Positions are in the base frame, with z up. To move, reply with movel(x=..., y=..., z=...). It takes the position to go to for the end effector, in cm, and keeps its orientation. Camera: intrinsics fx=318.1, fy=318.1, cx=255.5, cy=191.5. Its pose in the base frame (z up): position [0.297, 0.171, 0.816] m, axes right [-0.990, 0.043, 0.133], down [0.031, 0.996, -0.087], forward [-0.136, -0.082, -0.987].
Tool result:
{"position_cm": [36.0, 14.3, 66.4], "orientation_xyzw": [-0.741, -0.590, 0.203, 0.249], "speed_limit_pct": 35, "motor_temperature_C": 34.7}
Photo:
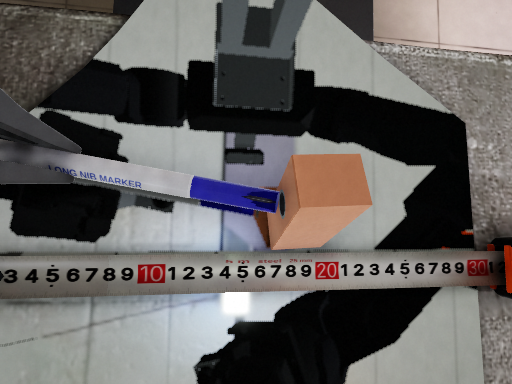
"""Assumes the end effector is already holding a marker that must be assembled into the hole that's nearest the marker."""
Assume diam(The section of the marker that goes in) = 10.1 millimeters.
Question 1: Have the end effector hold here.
movel(x=36.0, y=14.3, z=66.4)
